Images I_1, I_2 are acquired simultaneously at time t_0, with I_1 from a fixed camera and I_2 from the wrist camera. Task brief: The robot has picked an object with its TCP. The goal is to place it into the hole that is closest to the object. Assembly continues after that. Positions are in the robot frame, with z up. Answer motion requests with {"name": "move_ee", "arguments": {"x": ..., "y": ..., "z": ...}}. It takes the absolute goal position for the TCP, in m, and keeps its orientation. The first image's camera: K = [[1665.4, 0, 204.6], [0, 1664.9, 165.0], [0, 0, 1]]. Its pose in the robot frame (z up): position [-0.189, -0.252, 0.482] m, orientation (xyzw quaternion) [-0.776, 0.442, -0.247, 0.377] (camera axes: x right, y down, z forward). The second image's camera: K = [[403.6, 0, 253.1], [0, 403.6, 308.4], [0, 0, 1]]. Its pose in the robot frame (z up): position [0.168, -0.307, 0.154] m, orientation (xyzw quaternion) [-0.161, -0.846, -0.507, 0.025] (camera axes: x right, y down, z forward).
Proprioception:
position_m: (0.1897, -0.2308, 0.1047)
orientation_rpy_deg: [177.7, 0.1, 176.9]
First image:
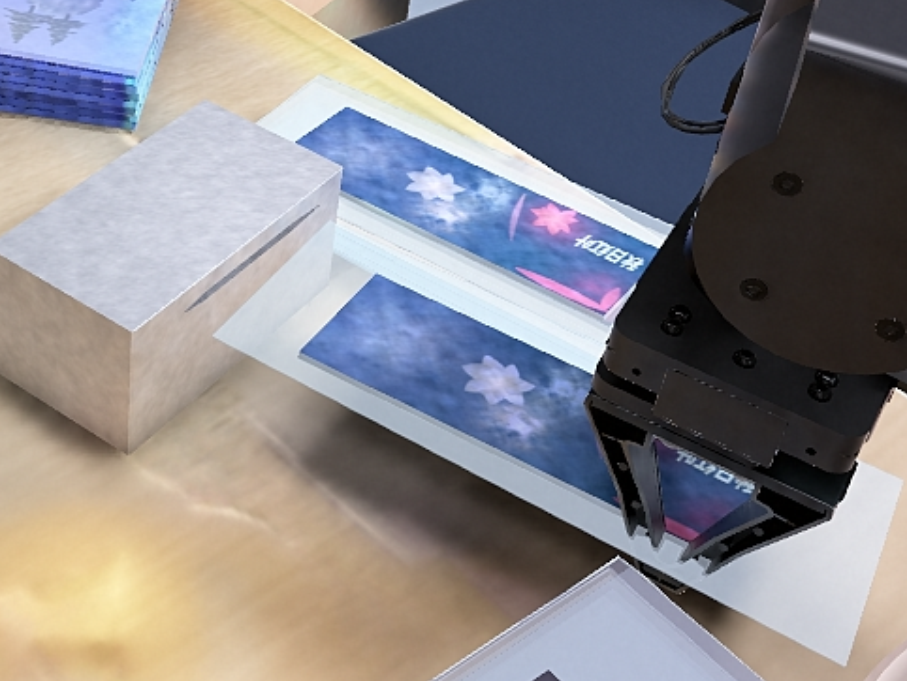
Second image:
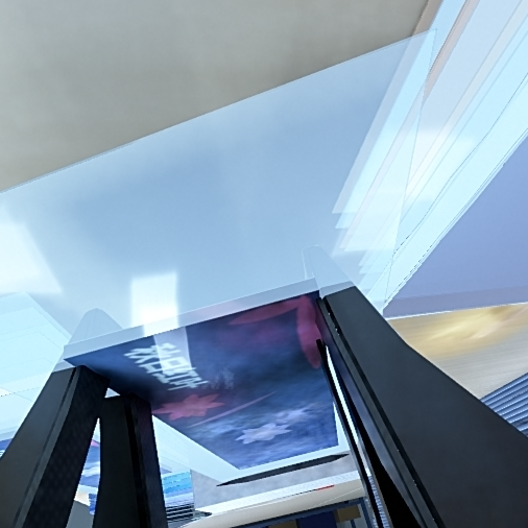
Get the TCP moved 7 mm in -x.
{"name": "move_ee", "arguments": {"x": 0.1827, "y": -0.2308, "z": 0.1047}}
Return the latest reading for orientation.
[177.7, 0.1, 176.9]
